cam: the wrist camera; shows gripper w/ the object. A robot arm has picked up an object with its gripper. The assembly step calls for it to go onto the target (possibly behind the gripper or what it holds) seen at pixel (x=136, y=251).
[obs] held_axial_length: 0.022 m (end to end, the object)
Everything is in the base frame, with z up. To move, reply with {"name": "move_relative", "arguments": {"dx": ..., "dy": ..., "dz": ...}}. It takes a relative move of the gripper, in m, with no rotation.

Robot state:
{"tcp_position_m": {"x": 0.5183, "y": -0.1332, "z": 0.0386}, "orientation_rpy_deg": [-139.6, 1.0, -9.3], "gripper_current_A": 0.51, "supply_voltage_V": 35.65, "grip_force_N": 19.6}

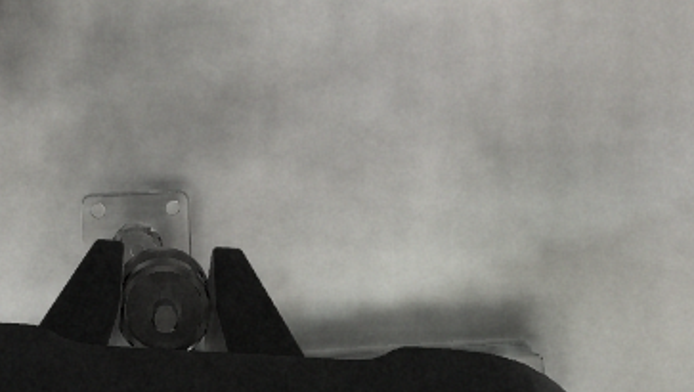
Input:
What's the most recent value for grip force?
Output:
19.6 N
